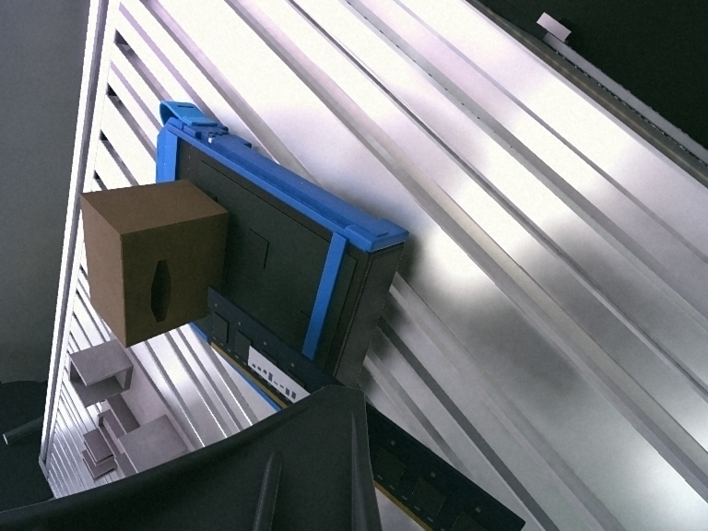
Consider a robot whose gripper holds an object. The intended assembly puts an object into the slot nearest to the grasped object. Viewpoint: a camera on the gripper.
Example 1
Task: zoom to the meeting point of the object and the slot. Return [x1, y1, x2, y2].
[40, 121, 450, 531]
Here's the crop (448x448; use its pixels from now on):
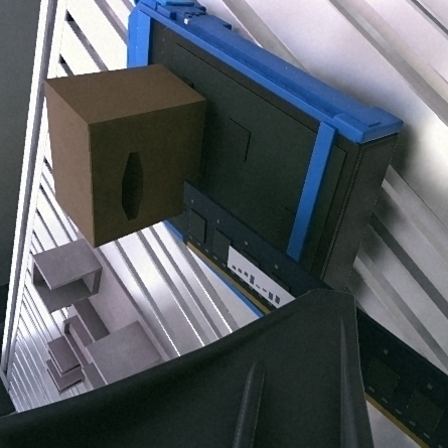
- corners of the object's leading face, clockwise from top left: (184, 180), (187, 178), (185, 240), (182, 241)
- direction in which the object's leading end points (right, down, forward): [-0.77, -0.44, 0.45]
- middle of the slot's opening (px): (132, 187)
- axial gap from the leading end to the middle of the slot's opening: 28 mm
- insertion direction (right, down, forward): [-0.72, -0.52, 0.45]

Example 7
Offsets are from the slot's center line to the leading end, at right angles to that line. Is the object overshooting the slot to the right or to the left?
right

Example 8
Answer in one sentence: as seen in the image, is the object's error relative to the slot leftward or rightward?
Its error is rightward.
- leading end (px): (184, 211)

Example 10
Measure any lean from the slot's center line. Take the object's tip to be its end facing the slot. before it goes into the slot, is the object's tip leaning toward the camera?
no
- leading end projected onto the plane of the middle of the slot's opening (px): (146, 173)
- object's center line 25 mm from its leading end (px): (227, 245)
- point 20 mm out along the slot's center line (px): (159, 215)

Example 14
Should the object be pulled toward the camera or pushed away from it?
pushed

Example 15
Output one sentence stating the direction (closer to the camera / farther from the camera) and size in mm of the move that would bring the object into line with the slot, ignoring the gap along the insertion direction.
Move it 1 mm farther from the camera.
